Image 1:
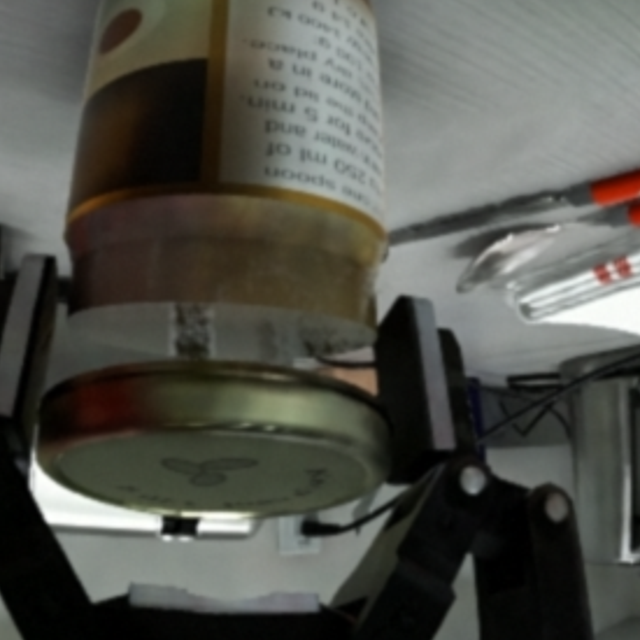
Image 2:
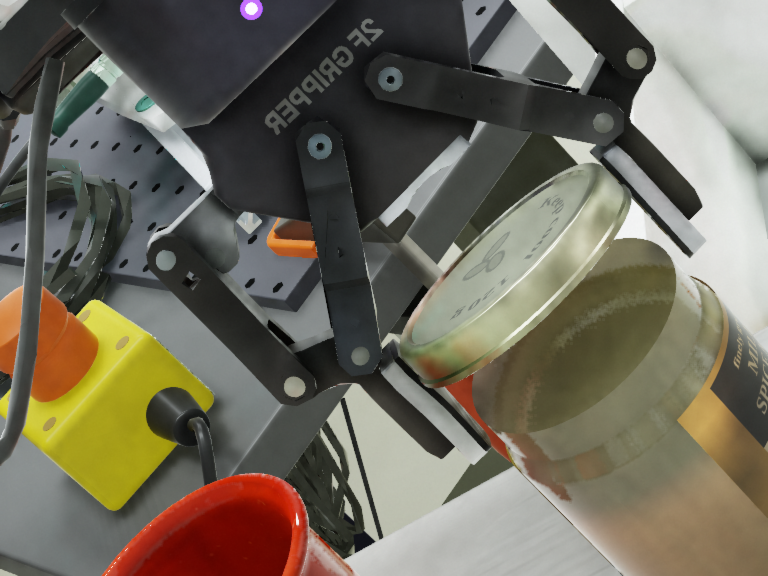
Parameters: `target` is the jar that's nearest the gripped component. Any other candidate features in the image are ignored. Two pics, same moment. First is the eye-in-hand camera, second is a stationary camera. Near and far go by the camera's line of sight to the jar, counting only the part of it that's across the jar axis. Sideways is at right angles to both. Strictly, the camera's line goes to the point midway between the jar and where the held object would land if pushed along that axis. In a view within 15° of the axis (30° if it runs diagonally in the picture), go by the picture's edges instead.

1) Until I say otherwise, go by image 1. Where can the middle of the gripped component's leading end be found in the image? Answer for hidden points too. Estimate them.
(214, 433)
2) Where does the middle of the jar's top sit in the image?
(221, 337)
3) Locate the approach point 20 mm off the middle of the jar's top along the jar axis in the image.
(216, 429)
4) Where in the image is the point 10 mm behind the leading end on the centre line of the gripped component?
(212, 477)
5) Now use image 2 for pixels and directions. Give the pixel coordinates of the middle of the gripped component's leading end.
(526, 287)
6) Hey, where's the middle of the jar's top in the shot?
(572, 333)
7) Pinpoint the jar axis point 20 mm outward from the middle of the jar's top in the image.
(528, 287)
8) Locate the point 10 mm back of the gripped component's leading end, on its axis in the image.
(500, 260)
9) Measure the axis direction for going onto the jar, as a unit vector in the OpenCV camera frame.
[0.61, 0.63, 0.48]
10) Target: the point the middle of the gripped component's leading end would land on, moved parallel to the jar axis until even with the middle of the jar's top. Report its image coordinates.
(571, 335)
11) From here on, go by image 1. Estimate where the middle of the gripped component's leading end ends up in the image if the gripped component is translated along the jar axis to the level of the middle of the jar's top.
(218, 338)
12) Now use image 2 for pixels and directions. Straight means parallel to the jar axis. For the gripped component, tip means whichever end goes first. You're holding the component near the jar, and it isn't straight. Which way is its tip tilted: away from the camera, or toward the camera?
toward
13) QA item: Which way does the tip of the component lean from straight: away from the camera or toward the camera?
The tip leans 17.1° toward the camera.
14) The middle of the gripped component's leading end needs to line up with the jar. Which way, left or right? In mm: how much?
right, 0.4 mm
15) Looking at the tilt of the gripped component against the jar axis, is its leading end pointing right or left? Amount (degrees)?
right, 0.8°
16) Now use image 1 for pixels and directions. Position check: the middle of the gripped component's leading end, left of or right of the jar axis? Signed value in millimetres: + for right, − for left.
-0.5
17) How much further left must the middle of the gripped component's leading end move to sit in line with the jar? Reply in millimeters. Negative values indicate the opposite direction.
-0.5
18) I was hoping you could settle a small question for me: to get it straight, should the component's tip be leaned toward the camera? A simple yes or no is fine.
Yes
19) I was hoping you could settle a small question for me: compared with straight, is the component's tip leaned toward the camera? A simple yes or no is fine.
No
